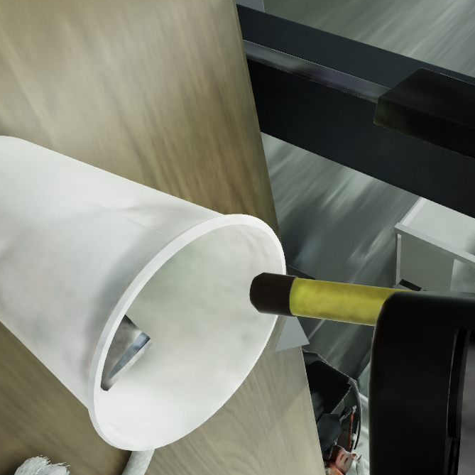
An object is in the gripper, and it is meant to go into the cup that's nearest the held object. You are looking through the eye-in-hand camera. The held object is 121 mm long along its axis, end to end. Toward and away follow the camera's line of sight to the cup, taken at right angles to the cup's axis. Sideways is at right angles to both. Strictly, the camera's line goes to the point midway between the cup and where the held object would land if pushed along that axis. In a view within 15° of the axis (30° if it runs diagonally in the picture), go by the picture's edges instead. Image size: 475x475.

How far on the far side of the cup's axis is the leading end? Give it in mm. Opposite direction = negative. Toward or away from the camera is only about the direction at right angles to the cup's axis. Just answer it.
-17.7

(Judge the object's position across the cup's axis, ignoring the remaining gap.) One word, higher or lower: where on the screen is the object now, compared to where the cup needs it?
higher

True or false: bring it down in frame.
True

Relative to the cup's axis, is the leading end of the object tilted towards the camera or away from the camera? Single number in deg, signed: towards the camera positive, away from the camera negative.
3

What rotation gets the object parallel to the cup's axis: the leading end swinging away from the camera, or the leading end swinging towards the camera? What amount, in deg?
away, 3°

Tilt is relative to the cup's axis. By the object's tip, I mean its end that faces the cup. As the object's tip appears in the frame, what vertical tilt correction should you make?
Tip tilted up

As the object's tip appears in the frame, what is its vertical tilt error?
Tip tilted down
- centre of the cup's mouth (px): (204, 336)
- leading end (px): (254, 292)
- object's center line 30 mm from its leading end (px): (349, 307)
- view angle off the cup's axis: 60°
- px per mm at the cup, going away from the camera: 1.5
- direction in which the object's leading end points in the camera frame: [-0.96, -0.12, 0.25]
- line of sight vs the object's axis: 66°
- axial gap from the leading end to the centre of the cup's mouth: 17.6 mm
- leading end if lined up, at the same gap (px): (245, 360)
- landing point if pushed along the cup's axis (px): (211, 269)
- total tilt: 18°
